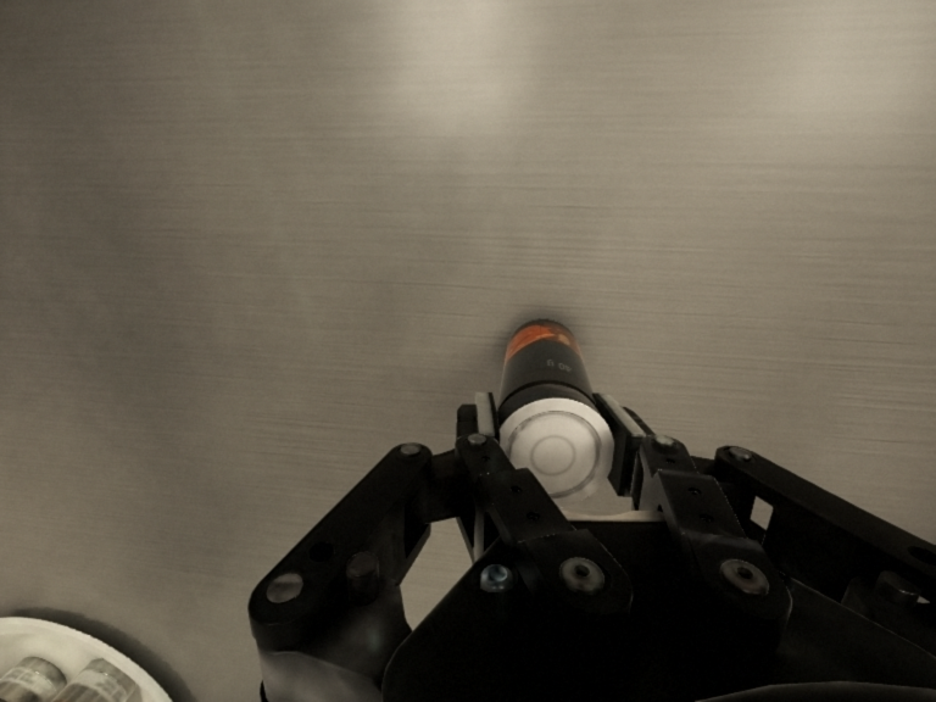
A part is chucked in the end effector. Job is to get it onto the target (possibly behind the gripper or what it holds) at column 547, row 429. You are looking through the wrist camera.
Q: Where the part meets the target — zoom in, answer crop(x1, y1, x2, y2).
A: crop(460, 310, 660, 510)
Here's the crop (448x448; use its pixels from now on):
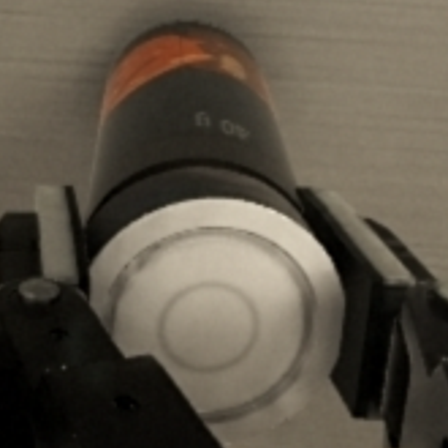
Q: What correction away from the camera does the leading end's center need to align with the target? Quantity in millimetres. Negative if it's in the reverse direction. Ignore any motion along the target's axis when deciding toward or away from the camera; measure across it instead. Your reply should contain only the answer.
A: 2.2
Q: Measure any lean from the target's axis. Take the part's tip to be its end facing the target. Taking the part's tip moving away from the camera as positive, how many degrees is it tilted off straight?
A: 3°
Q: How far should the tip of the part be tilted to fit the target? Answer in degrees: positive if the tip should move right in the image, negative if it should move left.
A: +9°
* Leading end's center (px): (193, 286)
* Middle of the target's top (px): (196, 267)
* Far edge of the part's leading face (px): (201, 397)
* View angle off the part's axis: 30°
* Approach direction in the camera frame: [0.14, -0.34, 0.93]
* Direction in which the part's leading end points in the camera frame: [-0.01, -0.28, 0.96]
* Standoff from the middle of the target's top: 9.8 mm
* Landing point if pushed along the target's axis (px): (191, 256)
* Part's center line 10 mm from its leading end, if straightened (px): (195, 322)
